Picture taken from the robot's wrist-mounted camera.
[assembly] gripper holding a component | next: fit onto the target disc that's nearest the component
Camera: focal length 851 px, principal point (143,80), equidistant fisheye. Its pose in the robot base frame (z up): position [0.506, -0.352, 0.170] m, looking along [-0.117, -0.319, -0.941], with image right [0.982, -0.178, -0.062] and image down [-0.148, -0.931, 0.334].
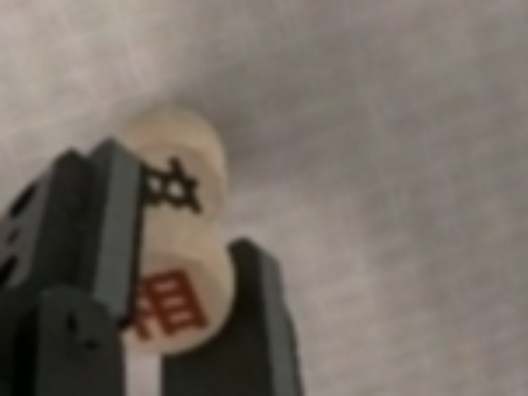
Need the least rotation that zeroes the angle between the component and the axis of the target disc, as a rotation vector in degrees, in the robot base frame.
[-10, 1, 0]
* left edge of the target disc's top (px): (105,188)
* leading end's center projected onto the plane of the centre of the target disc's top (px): (163,173)

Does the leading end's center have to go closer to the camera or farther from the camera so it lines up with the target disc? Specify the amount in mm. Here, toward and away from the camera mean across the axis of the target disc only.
4.4 mm farther

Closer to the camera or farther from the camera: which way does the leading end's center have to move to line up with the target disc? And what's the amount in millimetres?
4.4 mm farther
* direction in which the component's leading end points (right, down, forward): [0.05, -0.49, 0.87]

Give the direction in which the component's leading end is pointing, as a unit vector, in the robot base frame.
[0.02, 0.17, -0.98]

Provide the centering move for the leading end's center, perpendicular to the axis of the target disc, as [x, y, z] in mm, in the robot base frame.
[-0.5, -4.4, 0.0]

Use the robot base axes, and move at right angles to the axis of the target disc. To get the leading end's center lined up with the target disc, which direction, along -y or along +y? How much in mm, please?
4.4 mm -y
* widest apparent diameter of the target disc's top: 118 px
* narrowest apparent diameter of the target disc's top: 104 px

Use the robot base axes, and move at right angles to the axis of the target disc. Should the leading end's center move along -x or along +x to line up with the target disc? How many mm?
0.5 mm -x
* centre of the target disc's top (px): (165,194)

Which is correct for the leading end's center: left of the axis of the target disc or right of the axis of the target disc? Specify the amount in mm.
0.6 mm left
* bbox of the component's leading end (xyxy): [83, 201, 229, 311]
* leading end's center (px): (155,259)
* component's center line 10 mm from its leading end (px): (153,303)
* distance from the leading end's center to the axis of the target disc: 4.4 mm
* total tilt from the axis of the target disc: 10°
